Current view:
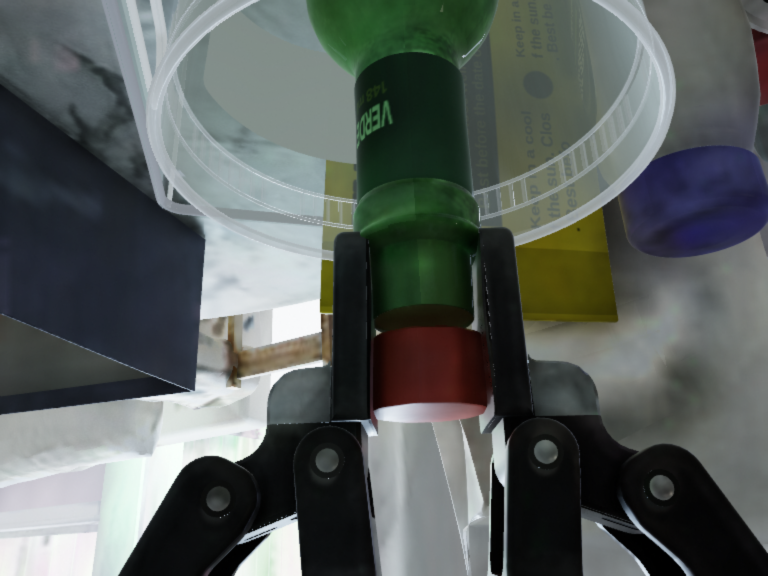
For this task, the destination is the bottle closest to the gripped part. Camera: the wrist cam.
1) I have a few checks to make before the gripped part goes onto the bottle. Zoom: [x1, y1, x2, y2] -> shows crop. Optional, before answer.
[340, 250, 520, 430]
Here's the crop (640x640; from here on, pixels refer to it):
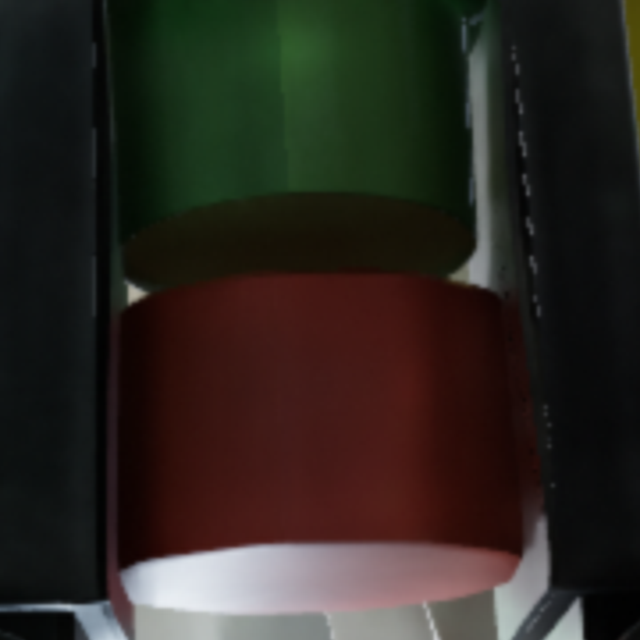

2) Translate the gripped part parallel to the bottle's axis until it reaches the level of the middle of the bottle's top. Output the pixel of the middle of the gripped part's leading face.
(302, 279)

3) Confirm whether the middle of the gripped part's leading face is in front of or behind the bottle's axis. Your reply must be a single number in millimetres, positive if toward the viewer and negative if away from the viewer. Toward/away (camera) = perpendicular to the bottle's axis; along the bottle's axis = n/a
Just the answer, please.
-3.8

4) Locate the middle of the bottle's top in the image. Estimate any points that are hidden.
(294, 258)

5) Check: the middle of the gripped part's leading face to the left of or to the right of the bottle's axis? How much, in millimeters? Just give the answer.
0.4 mm right

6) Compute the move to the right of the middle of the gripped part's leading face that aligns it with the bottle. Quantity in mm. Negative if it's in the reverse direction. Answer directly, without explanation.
-0.4

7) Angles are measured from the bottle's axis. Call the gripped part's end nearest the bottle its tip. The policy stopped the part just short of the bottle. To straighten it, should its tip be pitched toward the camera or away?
Its tip should be pitched away from the camera.

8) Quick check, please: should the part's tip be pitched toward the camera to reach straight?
No

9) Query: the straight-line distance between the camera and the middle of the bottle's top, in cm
12.9 cm

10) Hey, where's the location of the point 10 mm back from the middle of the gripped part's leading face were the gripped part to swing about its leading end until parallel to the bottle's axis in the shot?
(314, 500)

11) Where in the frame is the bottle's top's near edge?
(290, 192)

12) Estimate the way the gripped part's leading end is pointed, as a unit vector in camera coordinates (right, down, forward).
[-0.03, -0.94, 0.35]

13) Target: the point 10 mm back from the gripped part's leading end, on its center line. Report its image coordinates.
(314, 502)

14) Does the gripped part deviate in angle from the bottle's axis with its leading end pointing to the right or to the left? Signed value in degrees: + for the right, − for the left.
0

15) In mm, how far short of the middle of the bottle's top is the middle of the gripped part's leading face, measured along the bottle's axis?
2.8 mm

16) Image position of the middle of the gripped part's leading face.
(305, 326)
